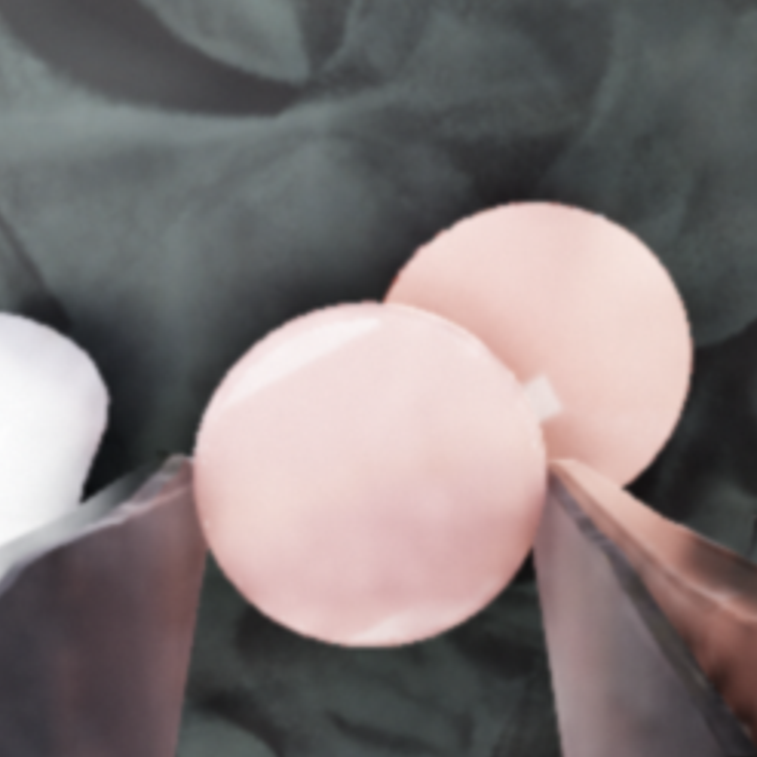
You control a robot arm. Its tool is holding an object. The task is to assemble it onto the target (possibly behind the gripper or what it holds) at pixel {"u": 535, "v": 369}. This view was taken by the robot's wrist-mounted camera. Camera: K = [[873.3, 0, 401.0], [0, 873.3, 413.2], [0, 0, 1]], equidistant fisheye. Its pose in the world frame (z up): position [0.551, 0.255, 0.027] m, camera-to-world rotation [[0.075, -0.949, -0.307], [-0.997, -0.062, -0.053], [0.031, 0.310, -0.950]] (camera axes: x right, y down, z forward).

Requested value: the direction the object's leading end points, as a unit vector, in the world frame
[-0.11, 0.00, -0.99]
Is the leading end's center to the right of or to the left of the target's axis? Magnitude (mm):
32 mm left
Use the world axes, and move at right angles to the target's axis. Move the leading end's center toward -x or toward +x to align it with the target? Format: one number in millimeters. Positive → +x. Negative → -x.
18
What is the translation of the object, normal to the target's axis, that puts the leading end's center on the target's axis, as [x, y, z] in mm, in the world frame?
[17.6, -27.1, 0.0]
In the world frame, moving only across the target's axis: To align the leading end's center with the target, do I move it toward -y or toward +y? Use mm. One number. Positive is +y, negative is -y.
-27
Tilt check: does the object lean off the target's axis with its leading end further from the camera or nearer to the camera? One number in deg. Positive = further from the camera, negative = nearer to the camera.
6
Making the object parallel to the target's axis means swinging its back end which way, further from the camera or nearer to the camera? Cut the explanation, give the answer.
further
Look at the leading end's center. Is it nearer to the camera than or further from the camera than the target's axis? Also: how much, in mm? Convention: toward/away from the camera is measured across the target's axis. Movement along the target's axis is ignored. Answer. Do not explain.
7 mm further
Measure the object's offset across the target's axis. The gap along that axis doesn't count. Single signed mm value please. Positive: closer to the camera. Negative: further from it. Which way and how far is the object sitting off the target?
-7
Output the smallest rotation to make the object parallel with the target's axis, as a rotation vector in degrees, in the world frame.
[0, -6, 0]
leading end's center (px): (370, 474)
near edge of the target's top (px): (494, 207)
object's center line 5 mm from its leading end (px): (370, 482)
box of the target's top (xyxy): [368, 202, 691, 521]
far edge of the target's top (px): (569, 515)
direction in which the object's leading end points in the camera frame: [-0.04, -0.20, 0.98]
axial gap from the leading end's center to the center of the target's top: 8 mm
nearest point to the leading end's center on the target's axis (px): (544, 382)
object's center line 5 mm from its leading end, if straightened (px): (369, 485)
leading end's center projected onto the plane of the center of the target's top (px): (370, 457)
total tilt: 6°
